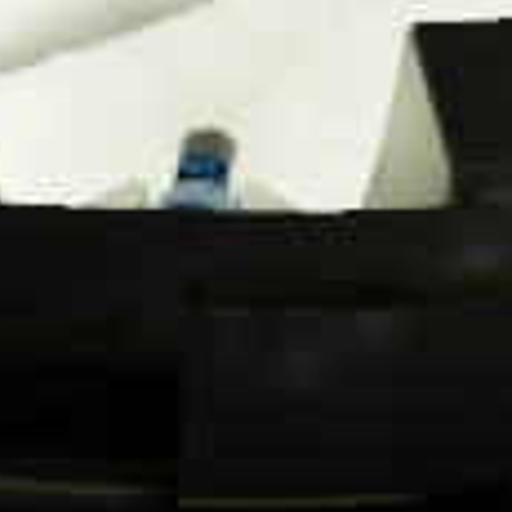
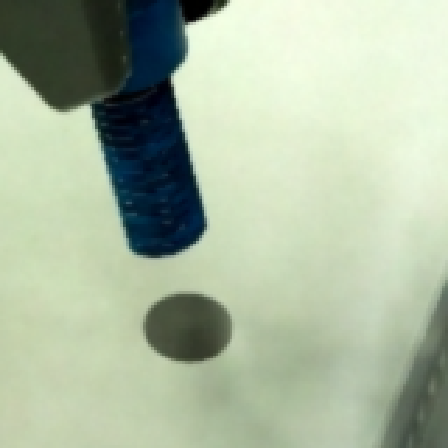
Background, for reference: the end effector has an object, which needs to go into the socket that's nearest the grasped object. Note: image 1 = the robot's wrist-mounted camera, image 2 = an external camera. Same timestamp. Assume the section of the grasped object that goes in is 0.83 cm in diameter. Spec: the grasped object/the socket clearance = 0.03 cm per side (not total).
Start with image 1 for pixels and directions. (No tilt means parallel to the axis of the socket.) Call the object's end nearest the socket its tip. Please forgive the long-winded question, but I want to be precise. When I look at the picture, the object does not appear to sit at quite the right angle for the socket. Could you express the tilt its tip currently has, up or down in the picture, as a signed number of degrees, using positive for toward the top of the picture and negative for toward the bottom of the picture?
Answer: +18.6°

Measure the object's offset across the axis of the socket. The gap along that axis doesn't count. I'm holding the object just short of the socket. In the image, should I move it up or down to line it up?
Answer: up

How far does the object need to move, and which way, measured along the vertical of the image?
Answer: 3.5 mm toward the top
